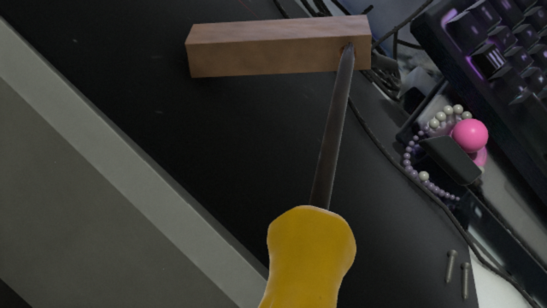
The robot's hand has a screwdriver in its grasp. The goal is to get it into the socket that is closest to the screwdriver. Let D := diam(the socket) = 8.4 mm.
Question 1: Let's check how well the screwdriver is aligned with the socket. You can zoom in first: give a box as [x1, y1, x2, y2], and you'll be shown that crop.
[290, 0, 390, 100]
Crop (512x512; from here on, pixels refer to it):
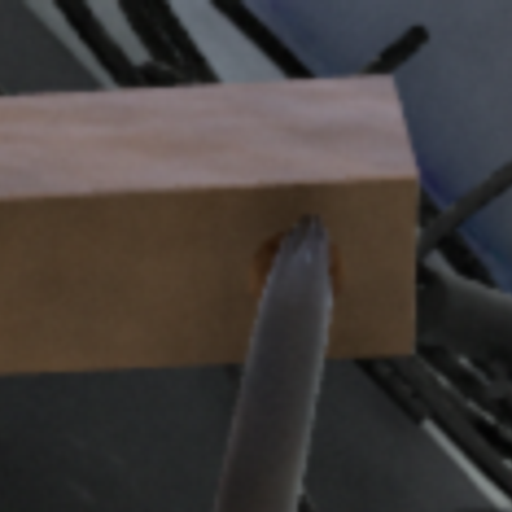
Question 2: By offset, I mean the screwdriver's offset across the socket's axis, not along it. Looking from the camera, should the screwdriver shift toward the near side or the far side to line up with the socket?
Far side
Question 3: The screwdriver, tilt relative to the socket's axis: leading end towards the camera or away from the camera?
towards
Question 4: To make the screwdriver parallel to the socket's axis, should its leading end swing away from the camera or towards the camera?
away
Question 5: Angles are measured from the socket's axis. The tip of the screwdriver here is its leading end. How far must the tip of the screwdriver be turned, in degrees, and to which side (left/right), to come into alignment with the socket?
10 degrees, left
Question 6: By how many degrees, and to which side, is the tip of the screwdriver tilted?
10° to the right
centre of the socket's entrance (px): [296, 274]
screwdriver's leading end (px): [312, 220]
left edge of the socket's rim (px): [249, 283]
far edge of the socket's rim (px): [304, 317]
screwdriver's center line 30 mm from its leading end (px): [275, 406]
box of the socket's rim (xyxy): [248, 229, 344, 318]
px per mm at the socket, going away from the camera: 10.5
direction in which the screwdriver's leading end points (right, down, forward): [0.20, -0.64, 0.74]
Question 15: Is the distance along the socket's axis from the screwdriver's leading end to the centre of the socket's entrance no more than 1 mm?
yes
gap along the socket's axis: 0.6 mm
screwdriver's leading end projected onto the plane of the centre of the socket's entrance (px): [312, 217]
